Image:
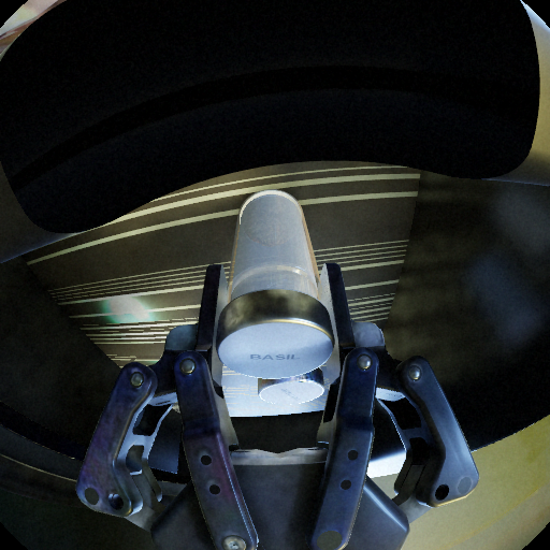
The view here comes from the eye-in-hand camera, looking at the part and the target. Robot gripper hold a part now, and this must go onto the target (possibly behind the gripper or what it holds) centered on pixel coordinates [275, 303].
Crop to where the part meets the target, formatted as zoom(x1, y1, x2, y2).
zoom(160, 220, 360, 420)
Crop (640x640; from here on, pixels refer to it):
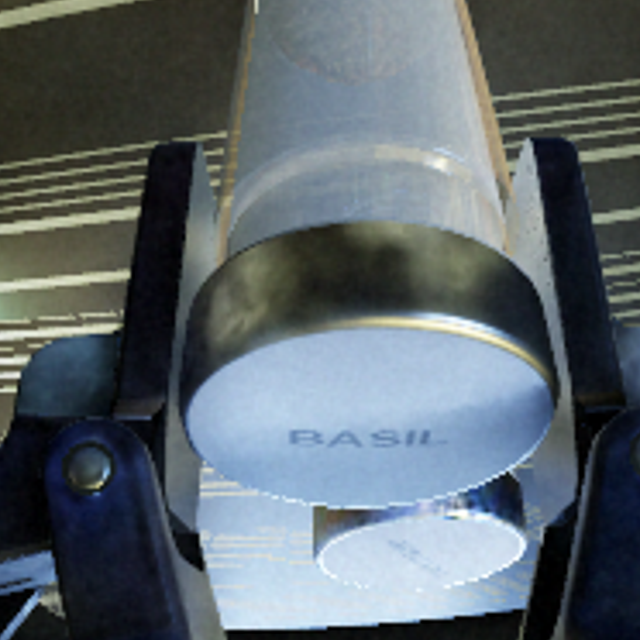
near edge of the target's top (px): [363, 149]
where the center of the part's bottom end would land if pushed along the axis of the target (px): [362, 255]
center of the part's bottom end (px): [366, 338]
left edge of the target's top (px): [216, 271]
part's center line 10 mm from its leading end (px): [369, 407]
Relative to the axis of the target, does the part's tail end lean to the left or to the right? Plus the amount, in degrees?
0 degrees
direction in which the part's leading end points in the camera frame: [-0.04, -0.68, 0.73]
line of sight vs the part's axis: 55 degrees
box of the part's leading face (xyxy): [187, 214, 542, 425]
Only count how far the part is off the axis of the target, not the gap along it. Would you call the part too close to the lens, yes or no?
Yes
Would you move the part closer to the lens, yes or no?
No
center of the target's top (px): [368, 265]
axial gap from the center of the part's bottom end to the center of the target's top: 13.9 mm
